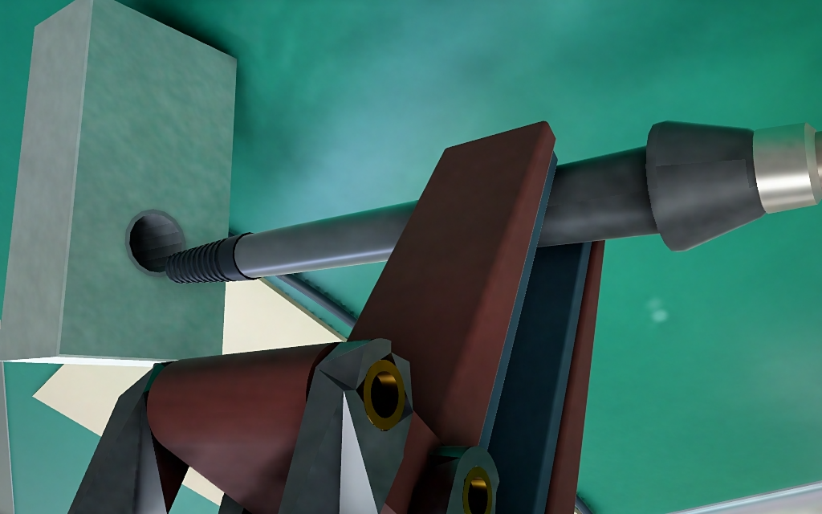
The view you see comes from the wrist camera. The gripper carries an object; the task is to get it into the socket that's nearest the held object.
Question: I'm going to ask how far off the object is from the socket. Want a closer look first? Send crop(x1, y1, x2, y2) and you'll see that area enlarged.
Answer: crop(80, 210, 270, 400)
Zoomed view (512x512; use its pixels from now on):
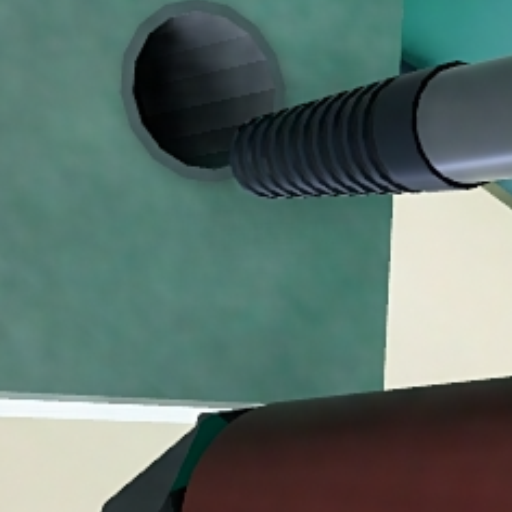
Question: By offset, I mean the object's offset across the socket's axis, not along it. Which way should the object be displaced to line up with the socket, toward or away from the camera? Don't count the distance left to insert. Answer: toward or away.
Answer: away
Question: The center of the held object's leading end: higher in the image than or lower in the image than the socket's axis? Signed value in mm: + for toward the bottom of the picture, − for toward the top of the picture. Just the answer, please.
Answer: 8.2
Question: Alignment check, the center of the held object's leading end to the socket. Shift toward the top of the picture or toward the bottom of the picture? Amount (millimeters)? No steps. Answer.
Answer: up, 8.2 mm
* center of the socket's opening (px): [206, 90]
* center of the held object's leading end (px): [260, 158]
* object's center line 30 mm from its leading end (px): [456, 126]
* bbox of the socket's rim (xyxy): [133, 12, 274, 168]
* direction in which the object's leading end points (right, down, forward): [-0.80, 0.11, 0.59]
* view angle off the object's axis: 35.2°
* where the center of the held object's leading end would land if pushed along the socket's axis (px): [180, 173]
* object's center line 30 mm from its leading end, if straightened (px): [457, 122]
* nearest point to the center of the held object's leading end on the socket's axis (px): [286, 72]
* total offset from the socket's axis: 9.8 mm
